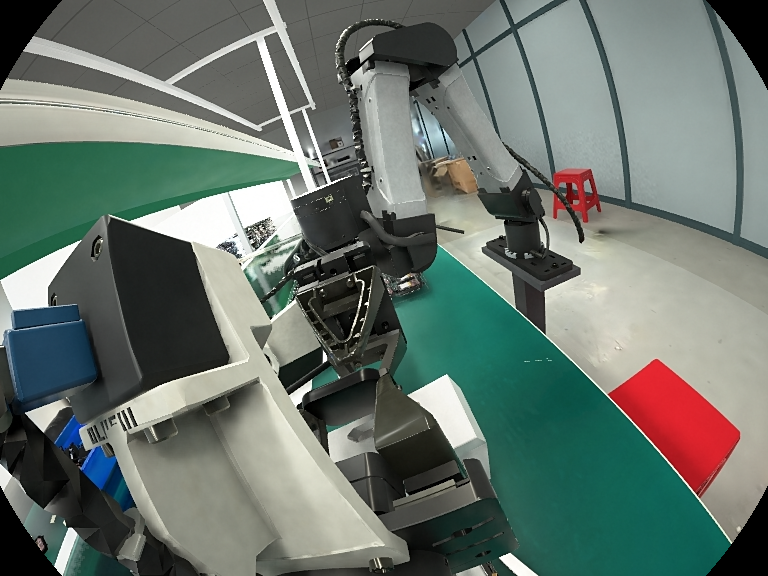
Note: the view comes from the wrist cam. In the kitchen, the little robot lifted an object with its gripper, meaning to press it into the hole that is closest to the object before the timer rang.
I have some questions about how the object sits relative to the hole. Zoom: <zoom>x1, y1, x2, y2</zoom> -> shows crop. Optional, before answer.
<zoom>320, 330, 500, 510</zoom>
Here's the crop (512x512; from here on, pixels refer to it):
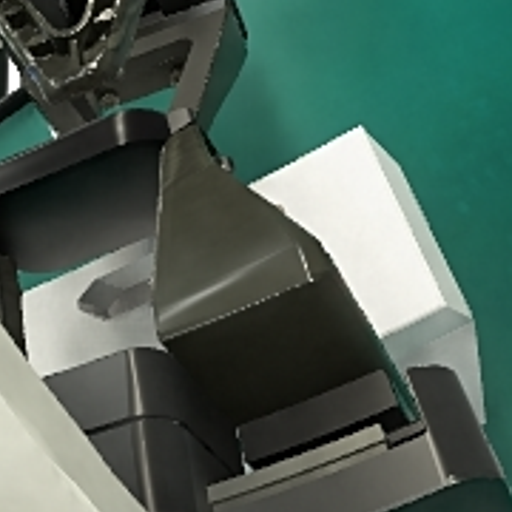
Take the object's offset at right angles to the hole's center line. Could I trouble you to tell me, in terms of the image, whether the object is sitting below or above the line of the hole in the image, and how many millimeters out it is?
Above, 3 mm
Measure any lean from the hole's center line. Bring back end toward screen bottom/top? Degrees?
Toward screen bottom, 8°
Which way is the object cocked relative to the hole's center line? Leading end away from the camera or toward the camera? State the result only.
away
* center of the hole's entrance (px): x=177, y=265
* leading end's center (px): x=126, y=232
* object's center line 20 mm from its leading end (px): x=83, y=197
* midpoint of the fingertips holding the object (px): x=83, y=187
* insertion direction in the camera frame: [0.47, 0.54, 0.70]
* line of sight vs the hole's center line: 31 deg
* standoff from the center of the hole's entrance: 25 mm
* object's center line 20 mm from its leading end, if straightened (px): x=72, y=208
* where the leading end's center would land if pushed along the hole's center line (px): x=183, y=255
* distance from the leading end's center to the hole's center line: 3 mm
